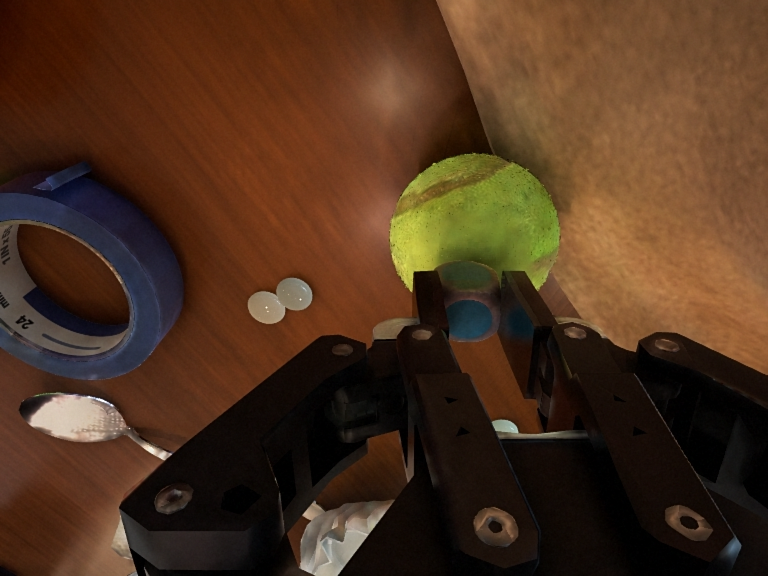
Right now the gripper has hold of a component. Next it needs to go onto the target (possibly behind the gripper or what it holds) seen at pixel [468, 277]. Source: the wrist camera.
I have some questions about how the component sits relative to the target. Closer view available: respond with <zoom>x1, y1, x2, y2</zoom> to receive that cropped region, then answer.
<zoom>410, 210, 540, 340</zoom>
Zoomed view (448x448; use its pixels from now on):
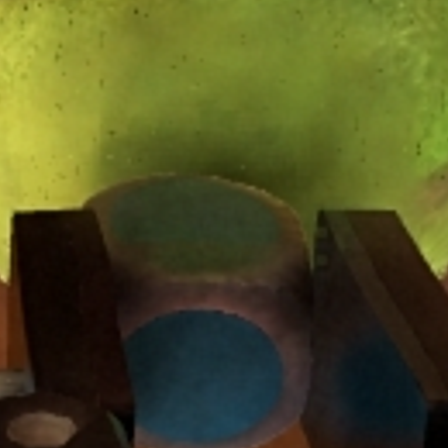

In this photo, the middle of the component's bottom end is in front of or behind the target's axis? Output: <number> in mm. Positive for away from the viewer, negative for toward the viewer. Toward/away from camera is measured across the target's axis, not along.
-1

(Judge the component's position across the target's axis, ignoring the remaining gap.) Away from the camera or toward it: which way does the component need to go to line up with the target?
away

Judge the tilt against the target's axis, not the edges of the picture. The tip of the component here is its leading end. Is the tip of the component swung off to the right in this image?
No.

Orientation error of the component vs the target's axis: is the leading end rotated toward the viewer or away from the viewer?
away

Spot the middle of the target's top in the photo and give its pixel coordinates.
(200, 232)

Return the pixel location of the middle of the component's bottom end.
(177, 254)

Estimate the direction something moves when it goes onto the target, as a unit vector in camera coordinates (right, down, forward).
[0.18, -0.53, 0.83]

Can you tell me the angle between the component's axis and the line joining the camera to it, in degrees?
30.6

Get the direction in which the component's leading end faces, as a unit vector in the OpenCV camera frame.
[0.00, -0.50, 0.87]

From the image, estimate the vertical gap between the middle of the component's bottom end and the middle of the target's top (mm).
7

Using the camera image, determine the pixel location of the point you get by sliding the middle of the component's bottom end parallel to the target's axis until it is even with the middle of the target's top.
(181, 220)
